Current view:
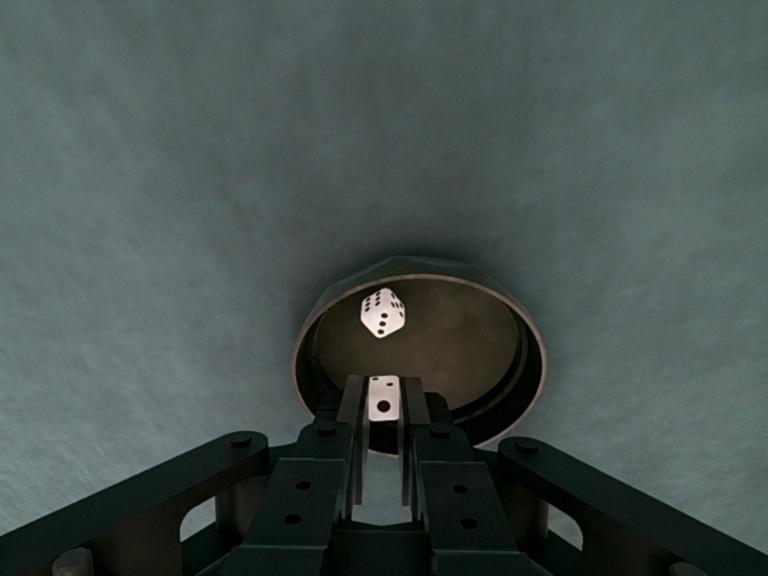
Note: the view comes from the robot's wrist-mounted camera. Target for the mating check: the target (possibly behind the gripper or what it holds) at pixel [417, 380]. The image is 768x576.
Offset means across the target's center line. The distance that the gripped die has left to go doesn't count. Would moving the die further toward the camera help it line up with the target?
Yes
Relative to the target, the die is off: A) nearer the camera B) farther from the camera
B
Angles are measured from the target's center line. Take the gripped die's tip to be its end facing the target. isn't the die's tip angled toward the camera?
no
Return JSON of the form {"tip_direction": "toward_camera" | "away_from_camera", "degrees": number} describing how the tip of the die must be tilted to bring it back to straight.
{"tip_direction": "toward_camera", "degrees": 20}
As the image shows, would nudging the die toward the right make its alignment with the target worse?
No
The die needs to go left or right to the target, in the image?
Right
